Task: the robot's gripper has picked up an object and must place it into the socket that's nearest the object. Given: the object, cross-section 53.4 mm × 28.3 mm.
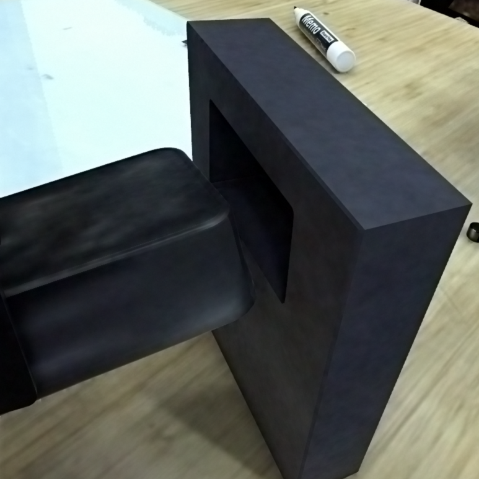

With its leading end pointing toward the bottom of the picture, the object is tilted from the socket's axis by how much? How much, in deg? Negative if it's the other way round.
-8
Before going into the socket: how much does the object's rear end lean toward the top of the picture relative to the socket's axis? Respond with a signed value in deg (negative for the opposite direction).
-8
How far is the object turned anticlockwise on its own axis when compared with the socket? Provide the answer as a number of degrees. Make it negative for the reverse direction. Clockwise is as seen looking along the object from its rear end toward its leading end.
+12
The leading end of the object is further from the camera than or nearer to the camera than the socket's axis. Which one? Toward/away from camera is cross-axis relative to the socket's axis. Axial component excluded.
further
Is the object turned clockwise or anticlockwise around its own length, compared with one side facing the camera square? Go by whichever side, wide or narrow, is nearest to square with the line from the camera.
clockwise
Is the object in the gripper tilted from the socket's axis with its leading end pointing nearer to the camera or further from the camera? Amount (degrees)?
5° nearer
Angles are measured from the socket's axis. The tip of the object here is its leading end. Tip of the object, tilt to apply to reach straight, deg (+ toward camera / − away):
-5°
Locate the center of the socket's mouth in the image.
x=244, y=197
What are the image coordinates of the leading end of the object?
x=221, y=219
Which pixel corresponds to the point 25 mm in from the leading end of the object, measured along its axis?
x=131, y=251
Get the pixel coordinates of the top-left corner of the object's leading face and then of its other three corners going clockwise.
x=183, y=144, x=240, y=208, x=262, y=301, x=207, y=226
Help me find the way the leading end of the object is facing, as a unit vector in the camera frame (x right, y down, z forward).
[0.88, -0.38, 0.29]
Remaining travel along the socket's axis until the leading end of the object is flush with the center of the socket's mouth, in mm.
6 mm
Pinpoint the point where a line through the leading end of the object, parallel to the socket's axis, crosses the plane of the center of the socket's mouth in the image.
x=242, y=214
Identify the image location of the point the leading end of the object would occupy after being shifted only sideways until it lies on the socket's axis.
x=222, y=202
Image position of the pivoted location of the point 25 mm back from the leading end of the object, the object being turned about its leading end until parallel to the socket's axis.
x=128, y=238
